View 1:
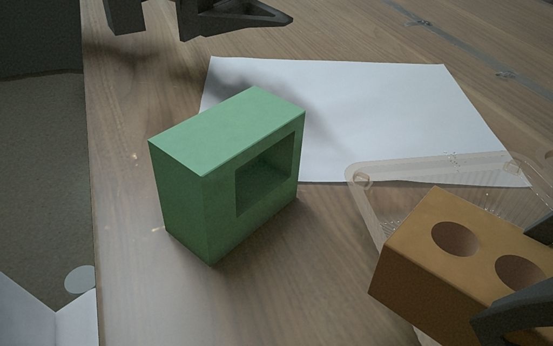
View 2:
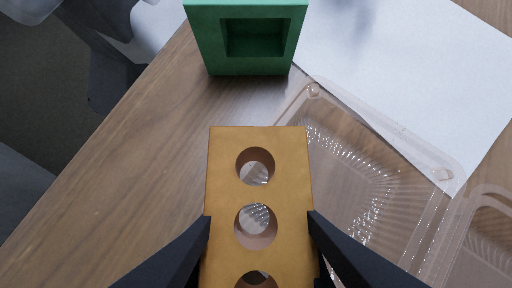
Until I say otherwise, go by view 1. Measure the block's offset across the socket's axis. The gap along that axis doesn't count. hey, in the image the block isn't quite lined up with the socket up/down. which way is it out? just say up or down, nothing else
up
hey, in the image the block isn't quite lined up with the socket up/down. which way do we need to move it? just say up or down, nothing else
down
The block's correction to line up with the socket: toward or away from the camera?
Away
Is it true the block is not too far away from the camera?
Yes
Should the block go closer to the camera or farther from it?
Farther
